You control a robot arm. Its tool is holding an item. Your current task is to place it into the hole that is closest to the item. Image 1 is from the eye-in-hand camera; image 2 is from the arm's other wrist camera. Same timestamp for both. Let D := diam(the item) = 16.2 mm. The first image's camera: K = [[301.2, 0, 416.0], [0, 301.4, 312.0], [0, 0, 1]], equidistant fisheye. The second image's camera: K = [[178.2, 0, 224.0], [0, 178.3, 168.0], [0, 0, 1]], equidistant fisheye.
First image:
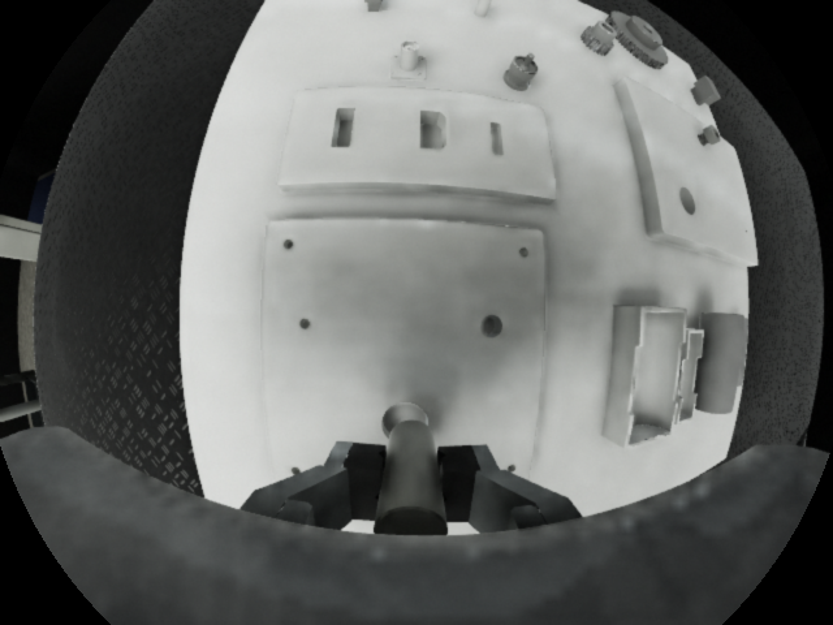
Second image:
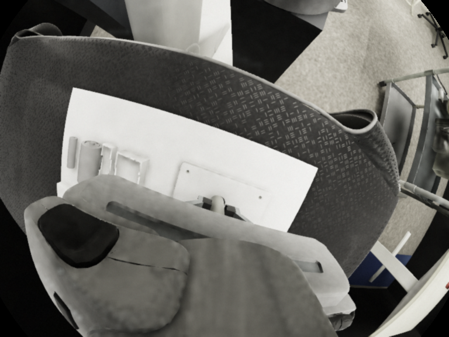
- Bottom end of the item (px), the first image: [411, 439]
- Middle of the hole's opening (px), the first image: [405, 424]
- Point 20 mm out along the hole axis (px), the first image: [408, 447]
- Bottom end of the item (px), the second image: [216, 201]
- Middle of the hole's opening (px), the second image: [217, 202]
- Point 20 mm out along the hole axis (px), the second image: [216, 209]
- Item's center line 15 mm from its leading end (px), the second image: [216, 207]
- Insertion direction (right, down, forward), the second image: [0.05, -0.22, 0.97]
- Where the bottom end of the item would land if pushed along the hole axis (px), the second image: [217, 199]
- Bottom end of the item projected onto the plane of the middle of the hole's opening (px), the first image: [410, 432]

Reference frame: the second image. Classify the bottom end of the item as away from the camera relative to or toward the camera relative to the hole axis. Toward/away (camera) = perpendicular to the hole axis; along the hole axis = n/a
Toward

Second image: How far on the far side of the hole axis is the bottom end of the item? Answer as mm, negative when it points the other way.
-4

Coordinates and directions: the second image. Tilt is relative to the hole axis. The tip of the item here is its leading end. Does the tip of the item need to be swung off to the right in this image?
Yes.

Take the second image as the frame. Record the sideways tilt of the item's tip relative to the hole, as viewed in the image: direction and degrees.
Left, 5°

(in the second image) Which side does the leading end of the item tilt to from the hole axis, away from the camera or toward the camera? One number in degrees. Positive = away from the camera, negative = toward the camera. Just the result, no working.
2

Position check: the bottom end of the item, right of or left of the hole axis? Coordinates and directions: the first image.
Right
